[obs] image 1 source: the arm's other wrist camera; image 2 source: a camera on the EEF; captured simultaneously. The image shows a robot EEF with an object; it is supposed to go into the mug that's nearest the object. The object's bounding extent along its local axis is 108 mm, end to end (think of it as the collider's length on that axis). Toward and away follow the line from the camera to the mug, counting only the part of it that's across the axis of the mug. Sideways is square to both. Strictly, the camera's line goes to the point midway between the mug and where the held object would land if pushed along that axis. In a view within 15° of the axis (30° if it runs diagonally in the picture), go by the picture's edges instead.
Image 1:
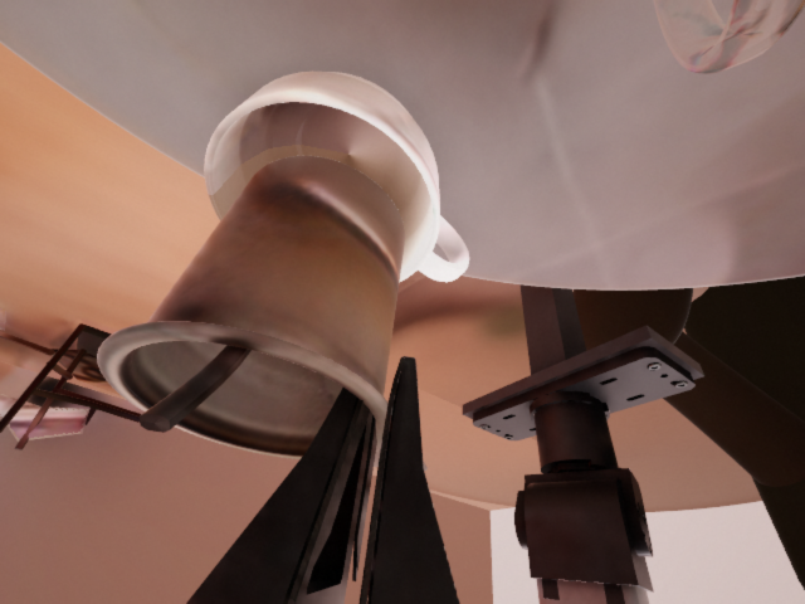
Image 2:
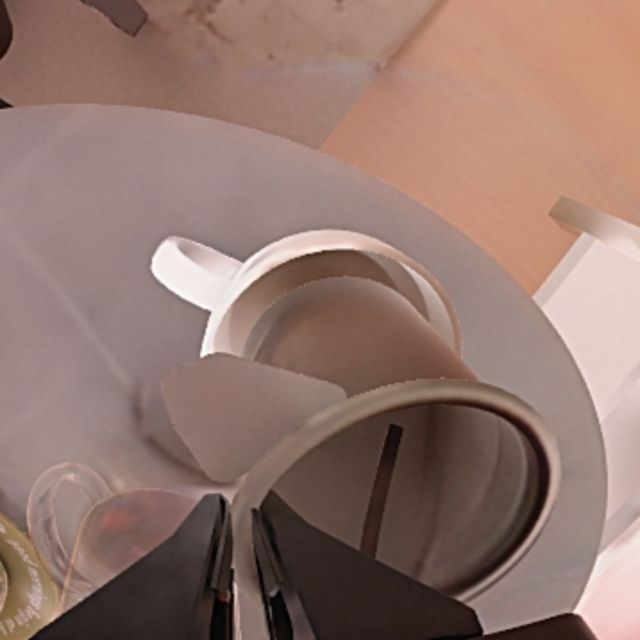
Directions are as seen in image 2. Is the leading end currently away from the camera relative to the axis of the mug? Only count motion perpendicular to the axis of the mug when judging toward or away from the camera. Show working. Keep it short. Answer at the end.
Image 2: leading end at (337, 369), mug at (336, 375)
Image 1: leading end at (325, 230), mug at (323, 217)
Let g be the gap along the axis, d the offset away from image 2's camera, and s the offset to the right in image 2
s ≈ 1.0 mm
In image 2 it looks -1.9 mm out along the axis: 0.51 g + 0.86 d = -1.9
In image 1 it looks 5.0 mm out along the axis: 0.66 g - 0.49 d + 0.57 s = 5.0
Solving: g = 3.5 mm, d = -4.3 mm
Answer: No
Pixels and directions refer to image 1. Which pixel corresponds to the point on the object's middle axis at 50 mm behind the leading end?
(290, 320)
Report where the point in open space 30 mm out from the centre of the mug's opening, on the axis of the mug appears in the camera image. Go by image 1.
(305, 265)
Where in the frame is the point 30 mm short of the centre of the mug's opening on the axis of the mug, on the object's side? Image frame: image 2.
(354, 418)
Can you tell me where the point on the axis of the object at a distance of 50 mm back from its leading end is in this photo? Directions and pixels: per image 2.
(370, 451)
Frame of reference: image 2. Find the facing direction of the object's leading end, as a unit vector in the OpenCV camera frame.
[-0.08, -0.39, 0.92]
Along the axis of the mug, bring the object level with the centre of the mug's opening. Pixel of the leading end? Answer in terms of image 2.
(335, 364)
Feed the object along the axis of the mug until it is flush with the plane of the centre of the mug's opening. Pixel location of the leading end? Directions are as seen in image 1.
(327, 225)
